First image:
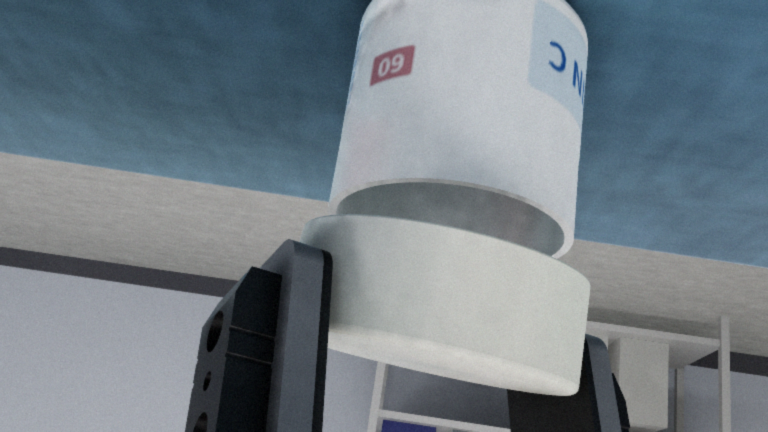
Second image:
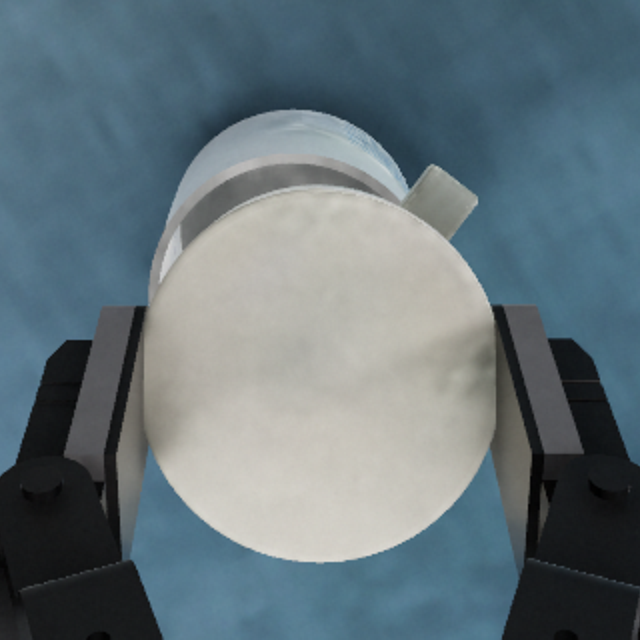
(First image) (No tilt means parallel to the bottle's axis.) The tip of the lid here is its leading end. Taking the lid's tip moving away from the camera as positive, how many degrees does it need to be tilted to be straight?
7°
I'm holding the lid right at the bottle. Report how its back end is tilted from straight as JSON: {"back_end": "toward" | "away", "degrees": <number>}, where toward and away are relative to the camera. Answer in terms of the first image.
{"back_end": "away", "degrees": 7}
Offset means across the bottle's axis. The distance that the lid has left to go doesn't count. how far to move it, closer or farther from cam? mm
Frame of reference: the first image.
farther, 7.5 mm
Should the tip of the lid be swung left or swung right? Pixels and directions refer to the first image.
It should be swung left.
